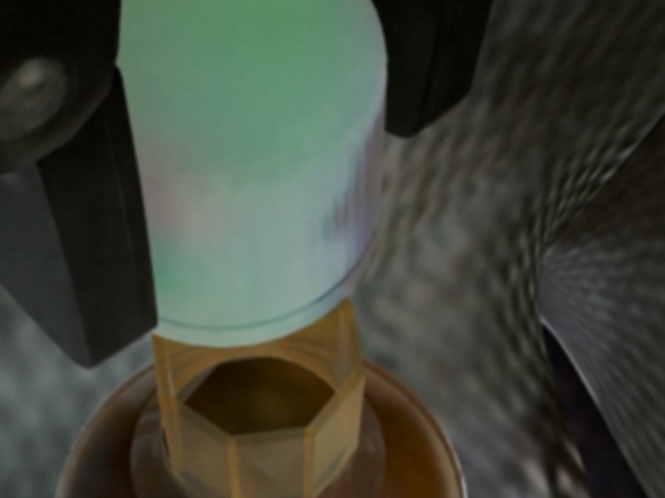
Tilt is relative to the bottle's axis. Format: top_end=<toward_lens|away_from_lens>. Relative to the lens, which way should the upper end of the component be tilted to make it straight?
top_end=toward_lens

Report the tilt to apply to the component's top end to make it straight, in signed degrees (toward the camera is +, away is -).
+2°

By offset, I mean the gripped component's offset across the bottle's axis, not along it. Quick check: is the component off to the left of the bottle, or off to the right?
It's off to the left.

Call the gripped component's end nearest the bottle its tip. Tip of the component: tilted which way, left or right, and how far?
3° to the right

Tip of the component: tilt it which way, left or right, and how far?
3° to the left
